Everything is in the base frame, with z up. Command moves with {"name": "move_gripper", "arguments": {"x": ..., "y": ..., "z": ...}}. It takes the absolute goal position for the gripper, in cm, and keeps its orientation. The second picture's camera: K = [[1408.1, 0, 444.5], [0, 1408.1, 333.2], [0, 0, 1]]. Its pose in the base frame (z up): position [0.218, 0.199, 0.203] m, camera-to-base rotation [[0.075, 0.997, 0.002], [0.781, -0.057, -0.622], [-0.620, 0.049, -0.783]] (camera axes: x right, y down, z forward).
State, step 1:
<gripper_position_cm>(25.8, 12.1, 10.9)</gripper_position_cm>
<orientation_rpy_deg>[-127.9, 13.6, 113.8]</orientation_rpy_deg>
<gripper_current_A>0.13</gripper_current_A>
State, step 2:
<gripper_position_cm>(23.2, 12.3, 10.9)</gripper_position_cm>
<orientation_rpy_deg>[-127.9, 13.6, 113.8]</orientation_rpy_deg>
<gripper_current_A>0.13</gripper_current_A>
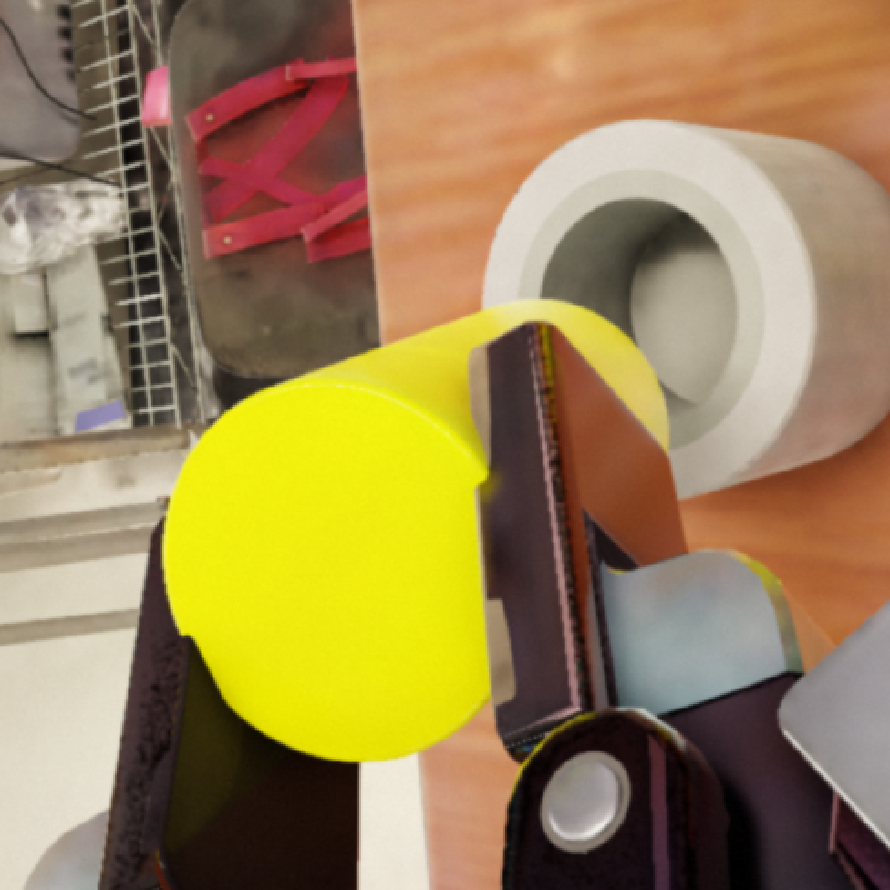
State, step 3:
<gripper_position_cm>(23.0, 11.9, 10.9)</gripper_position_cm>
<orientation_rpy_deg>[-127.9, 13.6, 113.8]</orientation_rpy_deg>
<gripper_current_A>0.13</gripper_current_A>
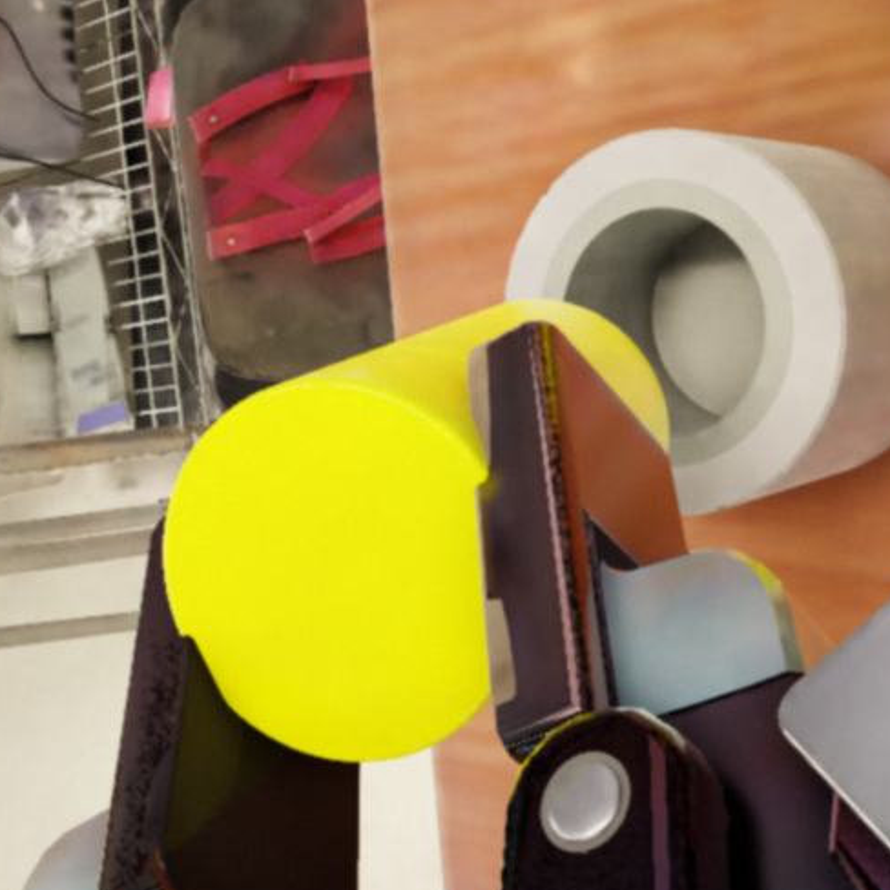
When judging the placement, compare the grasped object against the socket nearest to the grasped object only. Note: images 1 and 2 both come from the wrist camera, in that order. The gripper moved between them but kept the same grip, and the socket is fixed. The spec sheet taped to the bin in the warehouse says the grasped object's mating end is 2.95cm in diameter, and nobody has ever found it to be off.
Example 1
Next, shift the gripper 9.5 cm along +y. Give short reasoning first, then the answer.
Now at (23.0, 11.9, 10.9)
Move by (0.0, 9.5, 0.0)
x: 23.0 + 0.0 = 23.0
y: 11.9 + 9.5 = 21.4
z: 10.9 + 0.0 = 10.9
Answer: {"name": "move_gripper", "arguments": {"x": 23.0, "y": 21.4, "z": 10.9}}
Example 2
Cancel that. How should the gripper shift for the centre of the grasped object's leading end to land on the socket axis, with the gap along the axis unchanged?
{"name": "move_gripper", "arguments": {"x": 21.9, "y": 11.7, "z": 10.9}}
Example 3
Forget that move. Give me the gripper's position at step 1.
(25.8, 12.1, 10.9)
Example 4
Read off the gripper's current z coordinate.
10.9 cm
